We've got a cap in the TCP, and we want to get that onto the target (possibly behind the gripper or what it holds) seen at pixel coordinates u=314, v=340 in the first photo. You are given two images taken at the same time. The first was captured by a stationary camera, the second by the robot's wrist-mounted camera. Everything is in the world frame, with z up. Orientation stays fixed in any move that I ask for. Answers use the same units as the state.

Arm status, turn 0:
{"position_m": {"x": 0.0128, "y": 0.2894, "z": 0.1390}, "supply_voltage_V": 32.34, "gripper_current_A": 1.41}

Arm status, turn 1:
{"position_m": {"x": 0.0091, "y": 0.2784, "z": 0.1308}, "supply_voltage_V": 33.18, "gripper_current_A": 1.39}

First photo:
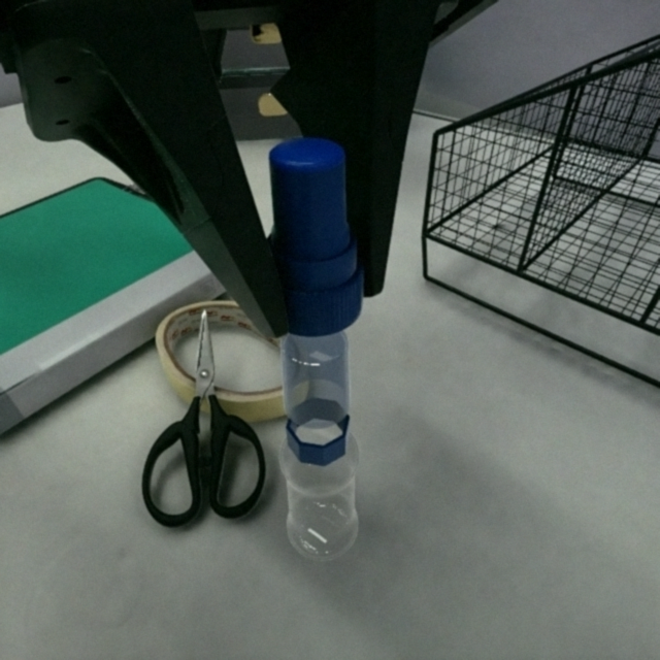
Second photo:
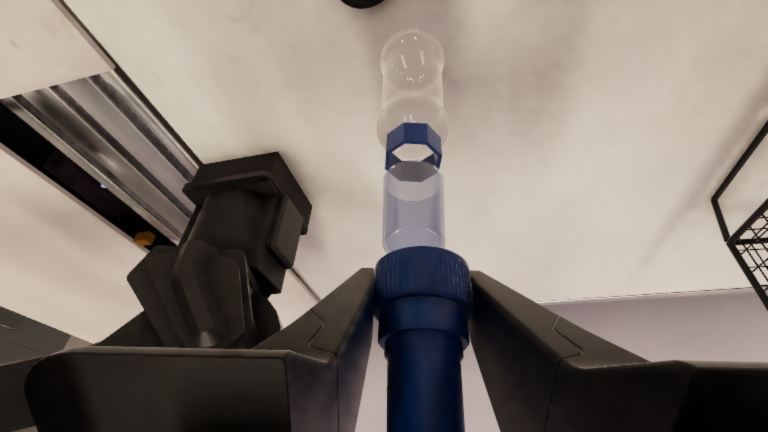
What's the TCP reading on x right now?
0.0091 m

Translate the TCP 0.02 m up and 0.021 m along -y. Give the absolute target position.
{"x": 0.0091, "y": 0.2574, "z": 0.1508}

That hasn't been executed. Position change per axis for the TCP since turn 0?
{"x": -0.0037, "y": -0.0110, "z": -0.0082}

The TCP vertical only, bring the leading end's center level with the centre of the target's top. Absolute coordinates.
{"x": 0.0091, "y": 0.2784, "z": 0.1202}
